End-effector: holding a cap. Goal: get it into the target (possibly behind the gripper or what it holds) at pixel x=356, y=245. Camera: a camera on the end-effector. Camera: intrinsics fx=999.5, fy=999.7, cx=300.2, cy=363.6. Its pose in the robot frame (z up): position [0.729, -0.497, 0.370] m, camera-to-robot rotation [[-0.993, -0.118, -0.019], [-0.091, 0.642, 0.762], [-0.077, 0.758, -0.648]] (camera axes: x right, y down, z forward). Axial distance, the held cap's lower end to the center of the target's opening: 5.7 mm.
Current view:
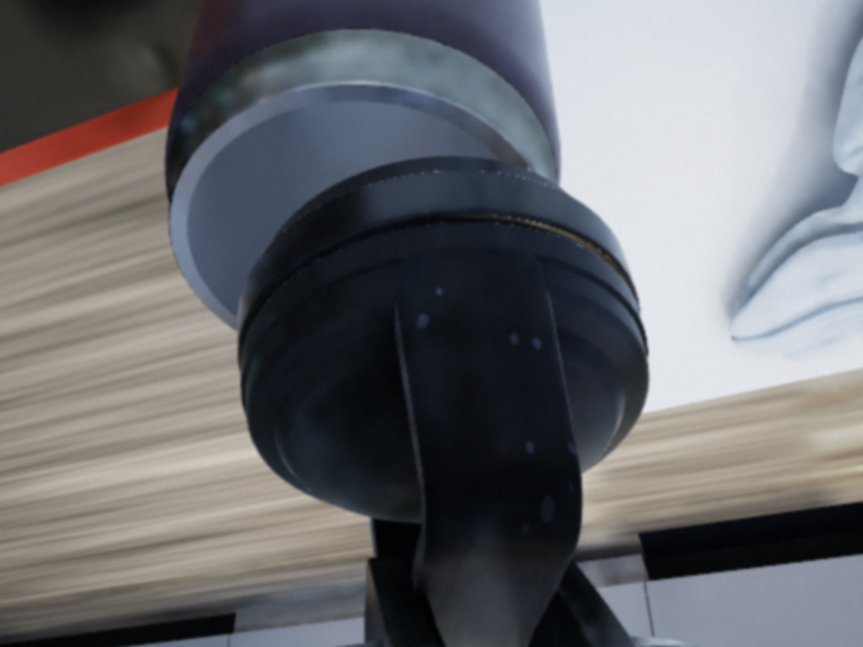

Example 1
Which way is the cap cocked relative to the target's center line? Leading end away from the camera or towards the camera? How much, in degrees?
3° towards
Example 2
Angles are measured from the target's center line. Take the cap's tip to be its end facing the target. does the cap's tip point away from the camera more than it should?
no
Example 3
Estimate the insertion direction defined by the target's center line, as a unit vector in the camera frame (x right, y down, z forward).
[0.08, -0.76, 0.65]
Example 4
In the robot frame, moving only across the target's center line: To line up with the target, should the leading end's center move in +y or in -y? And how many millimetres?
4.0 mm -y
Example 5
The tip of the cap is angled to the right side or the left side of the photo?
It is angled to the left side.
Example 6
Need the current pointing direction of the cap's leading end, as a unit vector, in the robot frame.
[0.11, -0.03, -0.99]
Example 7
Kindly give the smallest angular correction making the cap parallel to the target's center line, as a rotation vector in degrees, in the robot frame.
[2, 6, 0]
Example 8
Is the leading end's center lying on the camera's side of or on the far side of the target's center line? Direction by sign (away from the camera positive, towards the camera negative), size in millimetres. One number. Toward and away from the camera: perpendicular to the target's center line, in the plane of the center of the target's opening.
+6.1
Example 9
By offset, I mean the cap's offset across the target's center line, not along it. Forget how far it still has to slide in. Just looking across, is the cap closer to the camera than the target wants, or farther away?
farther away
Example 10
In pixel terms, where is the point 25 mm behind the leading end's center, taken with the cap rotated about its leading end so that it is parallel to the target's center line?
(427,382)
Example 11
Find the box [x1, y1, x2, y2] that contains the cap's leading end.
[258, 156, 598, 389]
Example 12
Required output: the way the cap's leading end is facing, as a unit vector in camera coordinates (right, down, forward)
[-0.03, -0.79, 0.62]
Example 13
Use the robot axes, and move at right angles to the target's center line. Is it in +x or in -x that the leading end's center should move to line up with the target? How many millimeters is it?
15.4 mm +x
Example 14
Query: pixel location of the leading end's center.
(426,288)
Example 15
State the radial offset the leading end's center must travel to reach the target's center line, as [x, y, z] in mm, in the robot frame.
[15.4, -4.0, 0.0]
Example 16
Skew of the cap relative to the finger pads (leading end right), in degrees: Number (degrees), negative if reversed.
0
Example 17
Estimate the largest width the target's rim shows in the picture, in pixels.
343
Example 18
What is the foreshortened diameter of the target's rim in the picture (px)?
256
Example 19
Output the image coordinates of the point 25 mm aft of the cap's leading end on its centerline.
(441,385)
